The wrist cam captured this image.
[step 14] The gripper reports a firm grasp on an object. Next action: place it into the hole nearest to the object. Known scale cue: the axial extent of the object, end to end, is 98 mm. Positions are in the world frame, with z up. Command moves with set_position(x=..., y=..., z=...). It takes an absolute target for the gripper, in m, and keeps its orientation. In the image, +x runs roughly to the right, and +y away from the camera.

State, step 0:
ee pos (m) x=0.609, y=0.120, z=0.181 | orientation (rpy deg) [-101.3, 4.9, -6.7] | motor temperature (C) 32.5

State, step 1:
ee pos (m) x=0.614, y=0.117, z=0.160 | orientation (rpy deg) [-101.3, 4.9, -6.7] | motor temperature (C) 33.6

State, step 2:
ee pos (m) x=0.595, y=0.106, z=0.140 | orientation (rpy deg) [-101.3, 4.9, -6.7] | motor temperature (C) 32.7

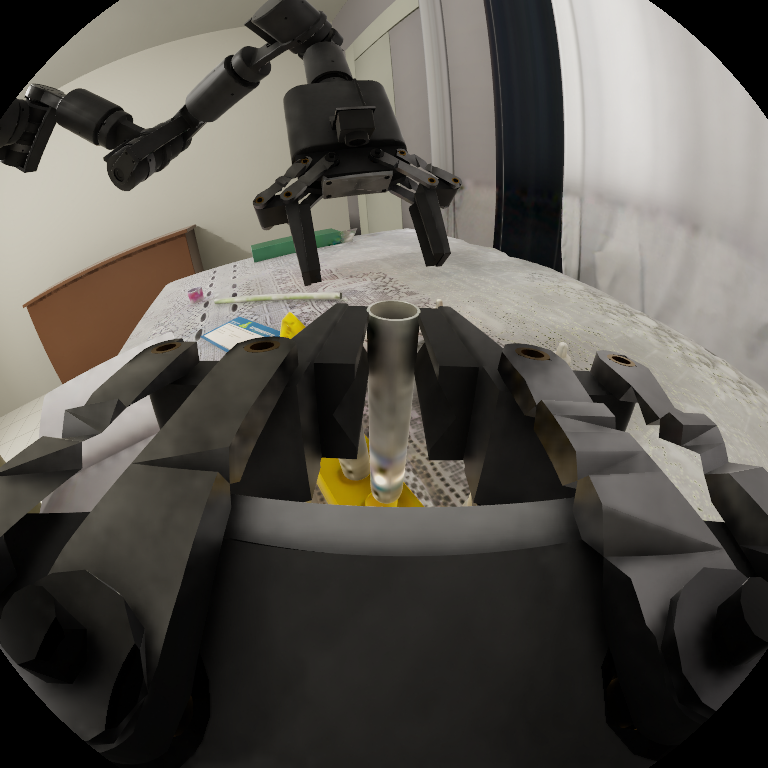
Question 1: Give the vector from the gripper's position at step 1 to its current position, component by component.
x=-0.019, y=-0.011, z=-0.020

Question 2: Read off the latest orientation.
[-101.3, 4.9, -6.7]

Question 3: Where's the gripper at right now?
x=0.595, y=0.106, z=0.140
